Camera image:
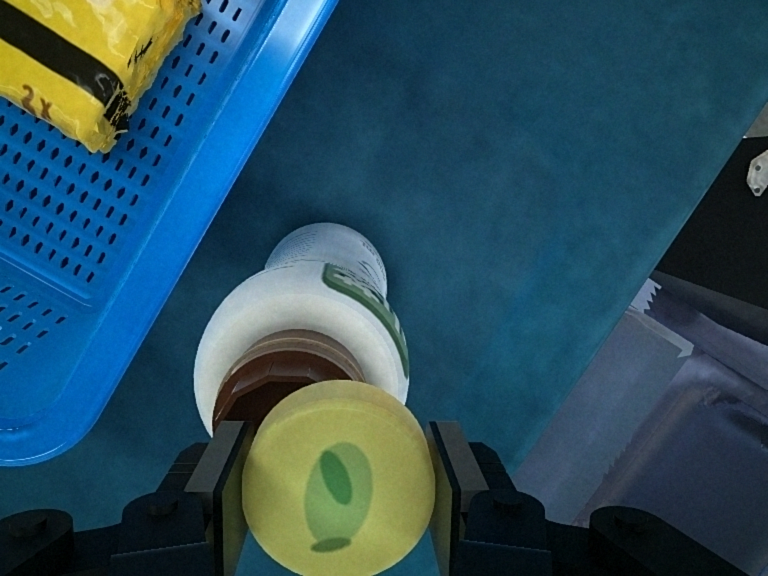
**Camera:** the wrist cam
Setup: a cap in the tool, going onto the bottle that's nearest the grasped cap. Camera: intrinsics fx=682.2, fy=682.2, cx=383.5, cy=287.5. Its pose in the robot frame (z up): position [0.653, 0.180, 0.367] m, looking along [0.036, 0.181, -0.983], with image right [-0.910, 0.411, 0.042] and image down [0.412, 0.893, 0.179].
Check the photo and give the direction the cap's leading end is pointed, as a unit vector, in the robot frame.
[0.00, 0.01, -1.00]
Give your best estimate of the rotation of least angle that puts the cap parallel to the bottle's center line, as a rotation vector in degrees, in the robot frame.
[-1, 0, 0]
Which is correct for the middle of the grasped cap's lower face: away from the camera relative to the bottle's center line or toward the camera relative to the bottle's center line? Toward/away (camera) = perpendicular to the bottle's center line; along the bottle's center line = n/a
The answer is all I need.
away
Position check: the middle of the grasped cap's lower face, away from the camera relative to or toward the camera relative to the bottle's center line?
away
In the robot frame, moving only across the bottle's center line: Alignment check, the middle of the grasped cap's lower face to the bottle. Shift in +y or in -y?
-y
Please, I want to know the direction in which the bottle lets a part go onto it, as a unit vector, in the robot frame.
[0.00, 0.00, -1.00]
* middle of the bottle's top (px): (286, 445)
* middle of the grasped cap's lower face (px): (340, 463)
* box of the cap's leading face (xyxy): [251, 378, 428, 544]
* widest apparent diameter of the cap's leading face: 177 px
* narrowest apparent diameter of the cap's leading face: 166 px
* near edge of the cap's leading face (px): (353, 378)
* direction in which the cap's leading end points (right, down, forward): [-0.04, -0.17, 0.98]
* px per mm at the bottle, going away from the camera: 4.1
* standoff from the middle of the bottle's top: 4 mm
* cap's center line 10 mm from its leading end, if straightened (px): (339, 483)
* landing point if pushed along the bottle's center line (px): (340, 456)
